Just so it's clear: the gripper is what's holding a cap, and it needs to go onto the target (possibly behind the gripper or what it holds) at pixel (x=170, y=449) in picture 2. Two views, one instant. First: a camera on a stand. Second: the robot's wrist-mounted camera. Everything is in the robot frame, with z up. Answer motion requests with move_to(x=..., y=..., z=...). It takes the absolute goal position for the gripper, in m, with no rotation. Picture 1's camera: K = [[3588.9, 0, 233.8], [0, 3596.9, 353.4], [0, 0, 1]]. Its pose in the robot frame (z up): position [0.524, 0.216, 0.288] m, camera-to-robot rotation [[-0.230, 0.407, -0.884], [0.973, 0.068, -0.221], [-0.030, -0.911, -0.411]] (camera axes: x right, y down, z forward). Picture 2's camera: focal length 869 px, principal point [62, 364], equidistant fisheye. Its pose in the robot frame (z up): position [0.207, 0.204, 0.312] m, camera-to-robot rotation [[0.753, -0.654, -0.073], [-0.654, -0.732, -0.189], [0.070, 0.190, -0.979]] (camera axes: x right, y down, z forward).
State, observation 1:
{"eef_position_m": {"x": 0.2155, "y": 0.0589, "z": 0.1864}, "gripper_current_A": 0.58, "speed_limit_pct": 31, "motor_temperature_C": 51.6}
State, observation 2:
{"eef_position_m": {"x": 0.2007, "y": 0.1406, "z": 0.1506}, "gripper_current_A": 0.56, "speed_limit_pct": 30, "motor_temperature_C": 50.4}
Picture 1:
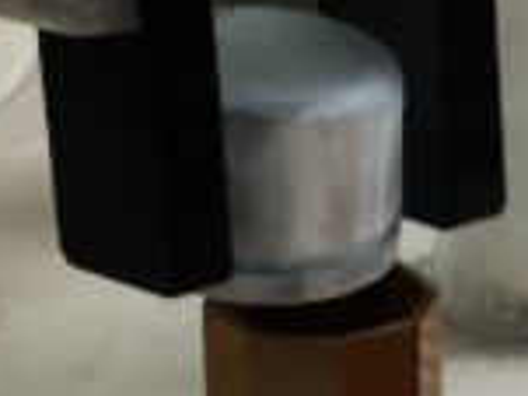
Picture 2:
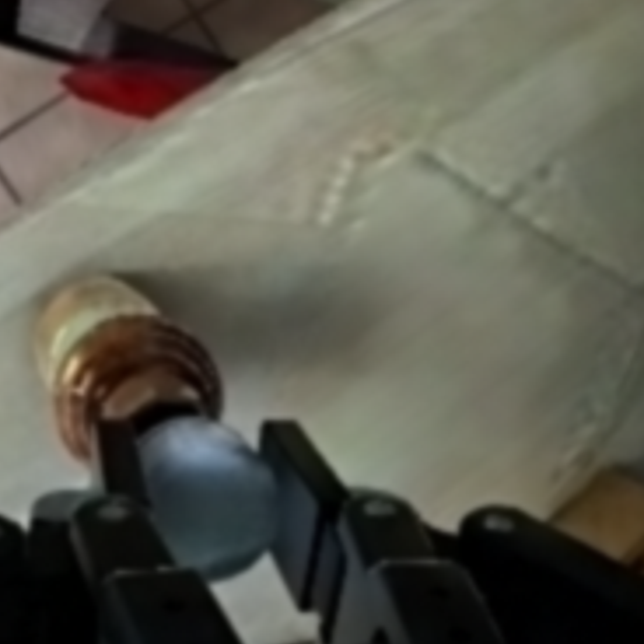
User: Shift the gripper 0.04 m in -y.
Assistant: move_to(x=0.2007, y=0.1006, z=0.1506)
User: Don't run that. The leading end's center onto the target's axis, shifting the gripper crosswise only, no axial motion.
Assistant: move_to(x=0.2028, y=0.1479, z=0.1506)
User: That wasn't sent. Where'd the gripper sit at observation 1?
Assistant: {"x": 0.2155, "y": 0.0589, "z": 0.1864}
